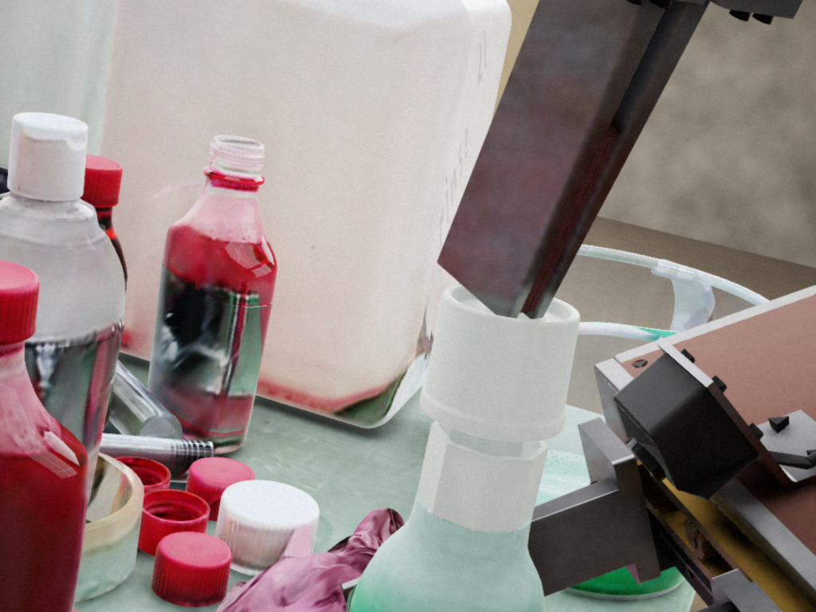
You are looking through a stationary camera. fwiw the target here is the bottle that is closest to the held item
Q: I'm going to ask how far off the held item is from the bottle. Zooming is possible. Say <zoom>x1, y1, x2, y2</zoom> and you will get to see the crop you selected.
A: <zoom>370, 290, 620, 540</zoom>
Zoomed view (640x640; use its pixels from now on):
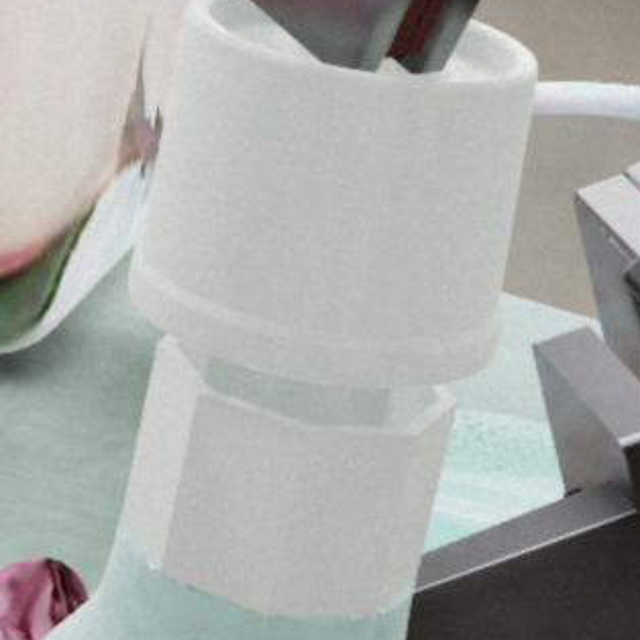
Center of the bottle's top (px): [307, 370]
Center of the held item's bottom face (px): [309, 328]
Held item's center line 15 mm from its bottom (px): [340, 158]
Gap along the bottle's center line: 5 mm
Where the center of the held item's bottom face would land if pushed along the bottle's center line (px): [296, 386]
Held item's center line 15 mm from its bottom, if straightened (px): [346, 162]

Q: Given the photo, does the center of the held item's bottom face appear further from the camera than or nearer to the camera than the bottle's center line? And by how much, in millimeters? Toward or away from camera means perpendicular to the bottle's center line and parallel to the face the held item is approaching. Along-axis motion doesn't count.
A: Nearer, 4 mm

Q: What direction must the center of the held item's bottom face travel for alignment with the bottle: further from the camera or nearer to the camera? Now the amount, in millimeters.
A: Further, 4 mm

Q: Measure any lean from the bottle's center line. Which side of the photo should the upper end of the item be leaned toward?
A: The right.

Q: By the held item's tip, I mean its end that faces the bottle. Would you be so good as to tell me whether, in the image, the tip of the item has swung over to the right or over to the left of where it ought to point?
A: It has swung 2° over to the right.

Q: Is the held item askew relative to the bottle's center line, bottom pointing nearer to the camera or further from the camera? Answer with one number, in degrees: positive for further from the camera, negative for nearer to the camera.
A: -3

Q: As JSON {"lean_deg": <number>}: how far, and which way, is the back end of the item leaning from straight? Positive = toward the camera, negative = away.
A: {"lean_deg": -3}
